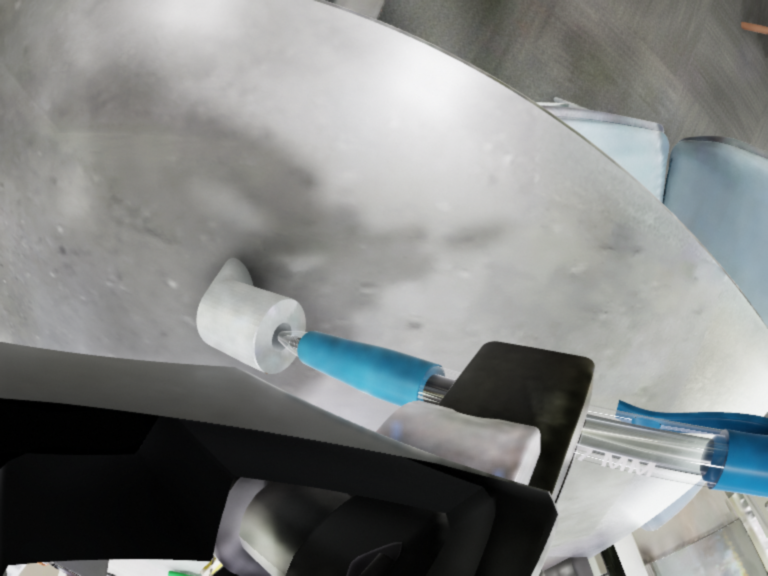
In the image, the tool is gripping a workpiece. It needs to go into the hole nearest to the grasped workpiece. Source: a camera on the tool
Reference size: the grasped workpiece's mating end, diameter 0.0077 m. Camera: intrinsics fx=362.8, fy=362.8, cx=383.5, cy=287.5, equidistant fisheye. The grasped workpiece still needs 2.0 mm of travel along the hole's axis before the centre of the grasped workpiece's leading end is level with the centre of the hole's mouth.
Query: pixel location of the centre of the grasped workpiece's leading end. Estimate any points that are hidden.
(282, 336)
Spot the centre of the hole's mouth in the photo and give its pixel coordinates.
(282, 337)
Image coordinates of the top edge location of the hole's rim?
(287, 323)
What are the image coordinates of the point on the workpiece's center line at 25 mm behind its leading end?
(336, 357)
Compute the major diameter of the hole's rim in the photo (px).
30
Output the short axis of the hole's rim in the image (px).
18
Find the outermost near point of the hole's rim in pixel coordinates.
(273, 333)
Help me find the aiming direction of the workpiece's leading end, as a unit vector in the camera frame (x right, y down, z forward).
[-0.76, -0.12, 0.64]
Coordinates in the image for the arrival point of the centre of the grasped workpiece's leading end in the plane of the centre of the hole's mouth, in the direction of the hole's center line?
(277, 334)
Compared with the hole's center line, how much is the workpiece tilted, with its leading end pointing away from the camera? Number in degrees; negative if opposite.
17
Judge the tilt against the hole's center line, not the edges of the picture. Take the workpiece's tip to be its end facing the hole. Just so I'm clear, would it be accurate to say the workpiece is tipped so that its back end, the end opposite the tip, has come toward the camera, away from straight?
Yes
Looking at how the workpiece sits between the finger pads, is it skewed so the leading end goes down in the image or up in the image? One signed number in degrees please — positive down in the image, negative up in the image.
0
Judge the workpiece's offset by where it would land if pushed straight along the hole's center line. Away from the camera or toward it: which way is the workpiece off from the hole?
toward
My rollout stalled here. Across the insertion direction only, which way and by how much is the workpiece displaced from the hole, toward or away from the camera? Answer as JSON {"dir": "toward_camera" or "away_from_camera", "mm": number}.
{"dir": "toward_camera", "mm": 3}
